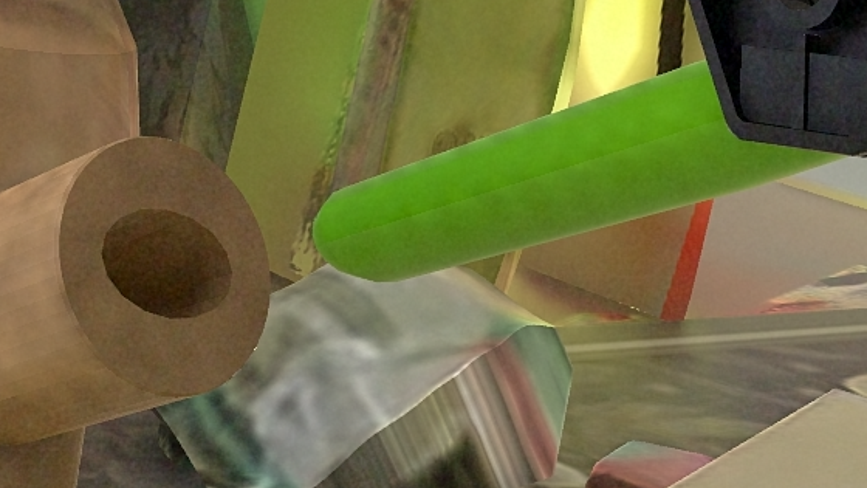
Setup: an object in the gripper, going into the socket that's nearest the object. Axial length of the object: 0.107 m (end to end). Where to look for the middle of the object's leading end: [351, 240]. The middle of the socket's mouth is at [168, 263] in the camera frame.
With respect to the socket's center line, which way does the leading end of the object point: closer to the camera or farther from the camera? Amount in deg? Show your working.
If it were straight, the object would be seen about 43° from end-on
It's seen about 49° from end-on
Its back end leans 49 - 43 = 6° farther from the camera, so its leading end points closer to the camera
So: Closer, 6 degrees
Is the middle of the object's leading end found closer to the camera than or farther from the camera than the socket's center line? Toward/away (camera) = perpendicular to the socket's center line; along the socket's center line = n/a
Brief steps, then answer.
Leading end at [351, 240], socket at [168, 263]
Gap along the axis ≈ 24.1 mm
Pushed straight in, it lands at [216, 286]
Its miss has a component of 37.8 px farther from the camera
Scale that way ≈ 6.72 px/mm
Offset = 37.8 / 6.72 = 5.6 mm
So: Farther
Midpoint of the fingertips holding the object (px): [851, 116]
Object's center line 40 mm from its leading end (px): [652, 147]
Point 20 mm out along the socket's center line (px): [276, 224]
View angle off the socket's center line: 39 degrees
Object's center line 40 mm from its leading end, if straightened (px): [626, 147]
